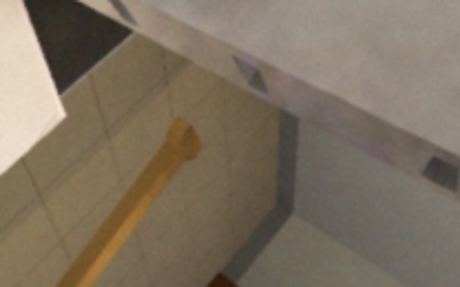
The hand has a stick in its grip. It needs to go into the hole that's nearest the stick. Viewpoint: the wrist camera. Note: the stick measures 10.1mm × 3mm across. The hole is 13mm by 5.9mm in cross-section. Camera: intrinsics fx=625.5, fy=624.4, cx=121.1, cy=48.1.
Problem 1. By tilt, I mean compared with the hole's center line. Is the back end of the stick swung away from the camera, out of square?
No
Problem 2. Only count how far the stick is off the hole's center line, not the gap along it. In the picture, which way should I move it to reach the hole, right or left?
right
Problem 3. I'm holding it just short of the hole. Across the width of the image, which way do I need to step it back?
To the right.
